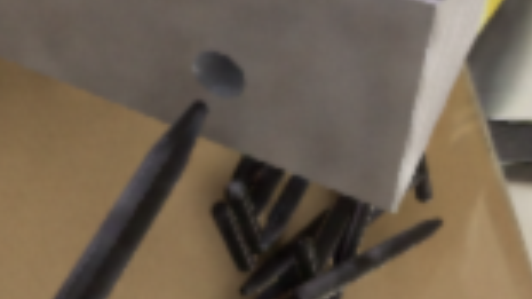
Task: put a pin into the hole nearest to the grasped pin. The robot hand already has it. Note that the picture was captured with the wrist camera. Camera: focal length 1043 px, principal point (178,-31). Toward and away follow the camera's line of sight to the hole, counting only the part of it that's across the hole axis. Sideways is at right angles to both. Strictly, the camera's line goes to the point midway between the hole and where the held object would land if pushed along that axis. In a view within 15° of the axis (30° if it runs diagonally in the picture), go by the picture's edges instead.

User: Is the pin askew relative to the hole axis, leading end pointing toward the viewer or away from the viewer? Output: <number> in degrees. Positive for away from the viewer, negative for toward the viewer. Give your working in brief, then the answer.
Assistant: If it were straight, the pin would be seen about 50° from end-on
It's seen about 61° from end-on
Its back end leans 61 - 50 = 11° away from the viewer, so its leading end points toward the viewer
Answer: -11
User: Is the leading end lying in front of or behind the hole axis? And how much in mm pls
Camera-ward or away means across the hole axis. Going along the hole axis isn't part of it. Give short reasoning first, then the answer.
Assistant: Leading end at (202,103), hole at (219,74)
Gap along the axis ≈ 1.3 mm
Pushed straight in, it lands at (207,96)
Its miss has a component of 24.0 px away from the viewer
Scale that way ≈ 5.55 px/mm
Offset = 24.0 / 5.55 = 4.3 mm
Answer: Behind, 4.3 mm
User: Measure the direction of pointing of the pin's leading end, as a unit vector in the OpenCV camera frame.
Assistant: [0.48, -0.67, 0.57]
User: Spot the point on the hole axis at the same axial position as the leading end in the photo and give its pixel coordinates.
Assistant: (214,81)
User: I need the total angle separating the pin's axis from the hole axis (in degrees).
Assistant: 11 degrees
